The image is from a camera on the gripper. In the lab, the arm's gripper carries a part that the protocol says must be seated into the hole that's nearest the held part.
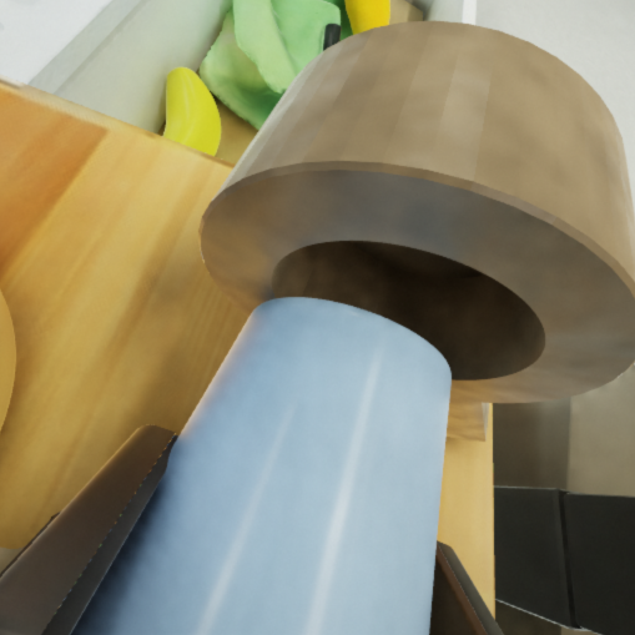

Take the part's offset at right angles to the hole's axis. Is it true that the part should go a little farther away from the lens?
No
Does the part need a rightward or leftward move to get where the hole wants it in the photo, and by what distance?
Rightward, 7 mm
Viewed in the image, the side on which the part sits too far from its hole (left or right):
Left
